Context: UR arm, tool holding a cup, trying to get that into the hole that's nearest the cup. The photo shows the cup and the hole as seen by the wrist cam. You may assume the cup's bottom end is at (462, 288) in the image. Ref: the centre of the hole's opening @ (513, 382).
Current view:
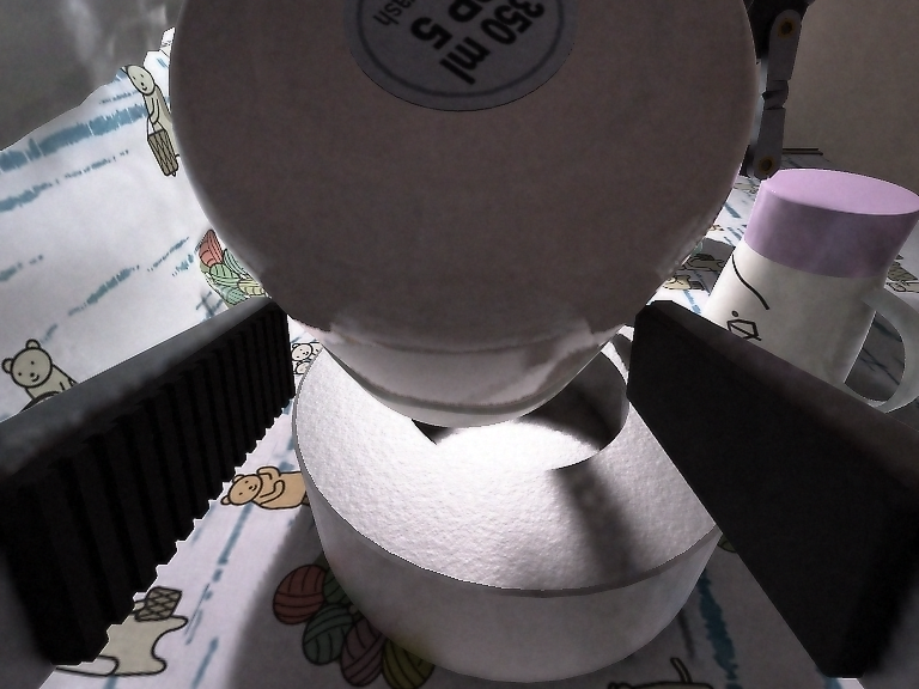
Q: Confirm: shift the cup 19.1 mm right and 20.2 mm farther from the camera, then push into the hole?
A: Not yet. Tilt the cup's top 2 degrees left and 38 degrees farther from the camera, pivoting on its leading end. Then make that move, and push it straight in.

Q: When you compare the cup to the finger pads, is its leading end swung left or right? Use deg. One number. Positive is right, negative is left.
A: 0
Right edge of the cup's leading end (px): (602, 296)
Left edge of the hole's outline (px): (403, 376)
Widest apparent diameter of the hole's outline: 228 px
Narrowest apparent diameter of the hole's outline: 149 px
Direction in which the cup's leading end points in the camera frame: [0.01, 0.28, 0.96]
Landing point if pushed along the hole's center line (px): (462, 415)
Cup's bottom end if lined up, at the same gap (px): (524, 260)
